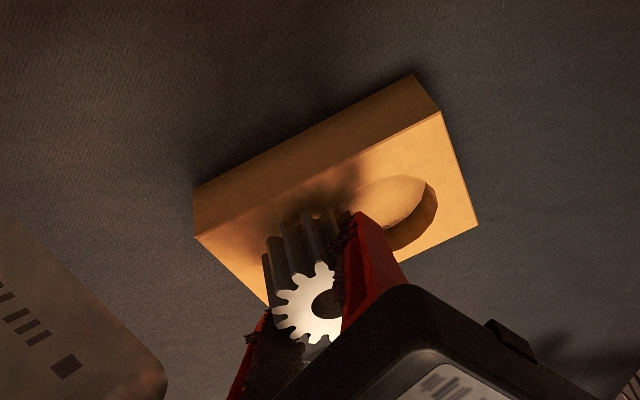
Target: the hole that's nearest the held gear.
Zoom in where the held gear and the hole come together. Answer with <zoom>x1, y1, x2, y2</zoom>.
<zoom>120, 30, 490, 400</zoom>
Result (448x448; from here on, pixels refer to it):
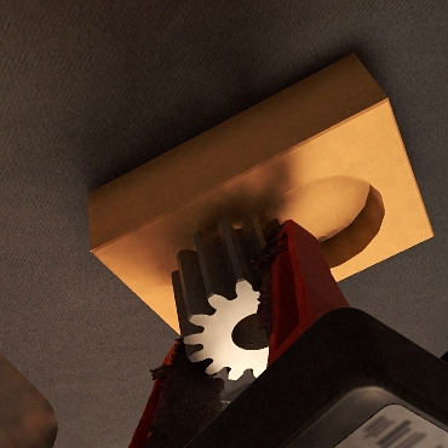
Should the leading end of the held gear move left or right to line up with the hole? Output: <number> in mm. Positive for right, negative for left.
28.2
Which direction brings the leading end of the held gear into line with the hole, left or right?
Right
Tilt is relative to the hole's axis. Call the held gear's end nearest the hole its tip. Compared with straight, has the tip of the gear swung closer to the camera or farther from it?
farther
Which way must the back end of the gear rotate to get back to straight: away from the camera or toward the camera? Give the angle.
Away from the camera, 5°
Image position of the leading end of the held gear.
x=240, y=268
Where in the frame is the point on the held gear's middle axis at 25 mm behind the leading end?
x=258, y=329
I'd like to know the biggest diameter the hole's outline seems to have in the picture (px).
135 px
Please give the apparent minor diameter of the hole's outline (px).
89 px
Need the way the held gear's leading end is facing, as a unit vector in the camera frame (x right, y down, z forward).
[-0.21, -0.59, 0.78]
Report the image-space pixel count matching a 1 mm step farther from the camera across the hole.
2.0
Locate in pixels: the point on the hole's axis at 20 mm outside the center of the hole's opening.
x=341, y=274
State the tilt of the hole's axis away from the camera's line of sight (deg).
49°
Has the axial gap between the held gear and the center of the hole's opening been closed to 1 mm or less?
No
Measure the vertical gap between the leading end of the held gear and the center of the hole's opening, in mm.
9.1 mm
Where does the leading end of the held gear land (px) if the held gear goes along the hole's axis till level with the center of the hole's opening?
x=233, y=247
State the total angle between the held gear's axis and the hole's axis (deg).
5°
